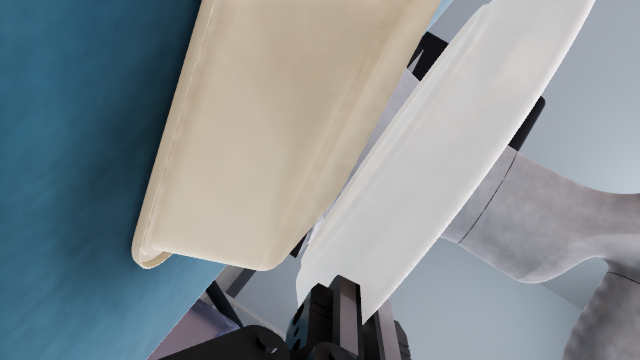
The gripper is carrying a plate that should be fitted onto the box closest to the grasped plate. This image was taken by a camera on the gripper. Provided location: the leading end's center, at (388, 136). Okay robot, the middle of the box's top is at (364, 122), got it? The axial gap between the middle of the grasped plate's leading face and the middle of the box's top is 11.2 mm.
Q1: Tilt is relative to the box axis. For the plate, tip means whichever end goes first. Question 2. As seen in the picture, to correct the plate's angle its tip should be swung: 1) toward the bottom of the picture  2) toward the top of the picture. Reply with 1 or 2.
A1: 1

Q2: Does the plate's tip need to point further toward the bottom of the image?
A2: Yes
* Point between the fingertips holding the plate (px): (346, 323)
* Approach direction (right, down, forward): [-0.84, -0.53, 0.14]
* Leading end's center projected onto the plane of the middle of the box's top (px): (364, 122)

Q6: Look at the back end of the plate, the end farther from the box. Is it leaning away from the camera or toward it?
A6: Away

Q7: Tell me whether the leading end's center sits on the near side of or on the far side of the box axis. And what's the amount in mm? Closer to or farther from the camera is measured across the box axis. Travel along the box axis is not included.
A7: Hard to tell from this view: probably between 3.0 mm to the near side and 10.0 mm to the far side. I'd look again from closer, or from another side.
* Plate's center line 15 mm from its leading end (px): (418, 157)
